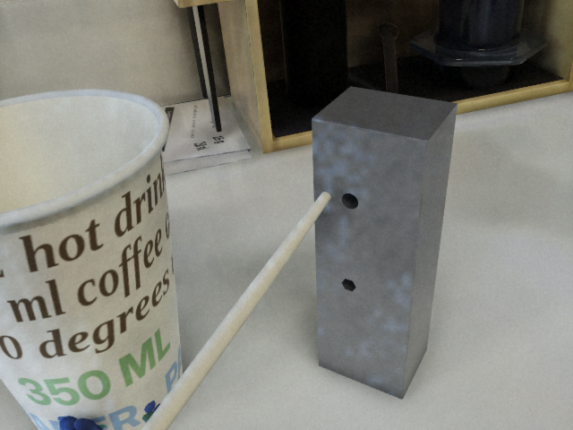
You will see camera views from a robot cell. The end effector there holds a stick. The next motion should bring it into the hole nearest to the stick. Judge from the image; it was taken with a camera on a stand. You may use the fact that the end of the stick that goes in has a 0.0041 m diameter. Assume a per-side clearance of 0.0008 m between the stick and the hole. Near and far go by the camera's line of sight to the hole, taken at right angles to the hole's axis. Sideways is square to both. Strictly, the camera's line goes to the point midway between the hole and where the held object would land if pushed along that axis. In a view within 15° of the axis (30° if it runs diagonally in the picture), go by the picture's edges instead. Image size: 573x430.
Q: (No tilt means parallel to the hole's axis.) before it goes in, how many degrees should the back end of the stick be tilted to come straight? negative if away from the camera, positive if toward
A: +14.1°
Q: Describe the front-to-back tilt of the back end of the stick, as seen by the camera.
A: Leaning away from the camera
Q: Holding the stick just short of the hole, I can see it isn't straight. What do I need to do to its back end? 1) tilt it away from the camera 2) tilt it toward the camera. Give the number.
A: 2
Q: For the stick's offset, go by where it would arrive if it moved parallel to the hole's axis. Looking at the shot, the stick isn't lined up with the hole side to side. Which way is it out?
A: Left
